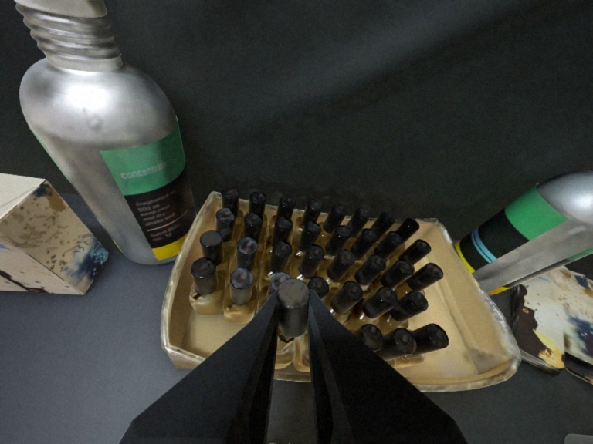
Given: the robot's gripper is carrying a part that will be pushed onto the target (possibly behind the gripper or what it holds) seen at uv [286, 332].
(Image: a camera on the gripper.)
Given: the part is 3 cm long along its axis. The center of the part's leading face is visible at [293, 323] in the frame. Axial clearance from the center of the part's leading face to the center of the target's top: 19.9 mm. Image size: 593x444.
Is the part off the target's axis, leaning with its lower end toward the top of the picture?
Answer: No
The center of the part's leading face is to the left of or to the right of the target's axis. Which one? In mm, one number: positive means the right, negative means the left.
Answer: 0.1
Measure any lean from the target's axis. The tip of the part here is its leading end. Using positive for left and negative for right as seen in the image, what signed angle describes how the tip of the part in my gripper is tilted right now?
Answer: -12°
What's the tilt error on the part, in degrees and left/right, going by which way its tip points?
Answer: 12° right
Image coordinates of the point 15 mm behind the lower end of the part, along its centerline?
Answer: [293, 308]
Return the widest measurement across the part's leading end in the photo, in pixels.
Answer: 29
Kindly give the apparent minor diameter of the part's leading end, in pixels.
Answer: 29
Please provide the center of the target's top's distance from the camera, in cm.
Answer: 14.6 cm
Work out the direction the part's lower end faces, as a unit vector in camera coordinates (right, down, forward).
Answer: [0.00, 0.78, 0.63]
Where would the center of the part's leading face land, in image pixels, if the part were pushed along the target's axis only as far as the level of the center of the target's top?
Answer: [286, 332]
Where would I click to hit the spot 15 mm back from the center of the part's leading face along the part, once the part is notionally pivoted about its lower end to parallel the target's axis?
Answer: [299, 314]
